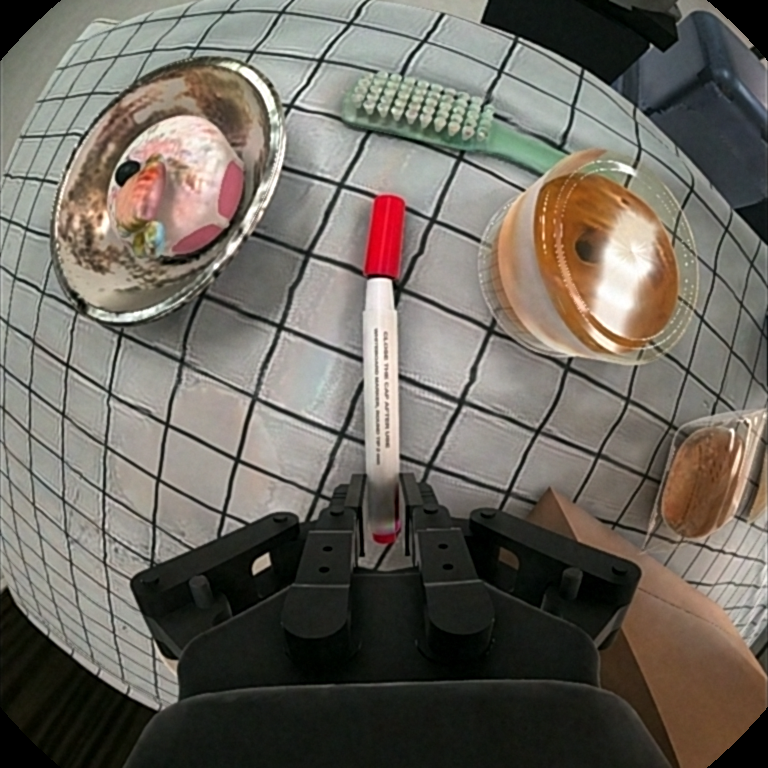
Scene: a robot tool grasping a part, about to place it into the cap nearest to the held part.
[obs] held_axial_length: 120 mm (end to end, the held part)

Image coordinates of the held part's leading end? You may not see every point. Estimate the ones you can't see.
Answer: [379, 280]
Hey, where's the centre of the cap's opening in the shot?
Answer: [380, 276]
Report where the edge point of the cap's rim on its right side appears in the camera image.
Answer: [395, 278]
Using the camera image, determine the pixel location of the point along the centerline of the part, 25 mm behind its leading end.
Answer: [380, 336]
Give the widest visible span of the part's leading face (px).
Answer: 25
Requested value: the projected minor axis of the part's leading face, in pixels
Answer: 6
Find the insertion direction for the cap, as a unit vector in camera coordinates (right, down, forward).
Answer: [0.11, -0.98, -0.16]
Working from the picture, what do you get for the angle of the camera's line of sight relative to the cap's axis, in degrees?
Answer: 82
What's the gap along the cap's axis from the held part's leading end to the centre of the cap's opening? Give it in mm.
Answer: 2.1 mm
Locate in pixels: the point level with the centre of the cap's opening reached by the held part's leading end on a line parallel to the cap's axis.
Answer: [379, 276]
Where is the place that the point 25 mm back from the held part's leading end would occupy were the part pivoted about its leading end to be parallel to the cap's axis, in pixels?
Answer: [373, 336]
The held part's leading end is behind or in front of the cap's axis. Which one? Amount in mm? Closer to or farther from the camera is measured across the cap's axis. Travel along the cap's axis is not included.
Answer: Can't tell exactly from this view: somewhere between 6.0 mm in front and 8.0 mm behind. A closer look or another angle would help.
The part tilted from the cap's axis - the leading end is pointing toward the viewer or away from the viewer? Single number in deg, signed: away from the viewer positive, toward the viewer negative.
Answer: 7
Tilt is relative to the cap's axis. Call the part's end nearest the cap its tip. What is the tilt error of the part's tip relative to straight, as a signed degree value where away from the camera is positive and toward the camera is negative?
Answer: +7°
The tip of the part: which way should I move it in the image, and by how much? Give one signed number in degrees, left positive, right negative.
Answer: -7°
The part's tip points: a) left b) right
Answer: a
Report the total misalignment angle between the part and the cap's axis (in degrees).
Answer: 10
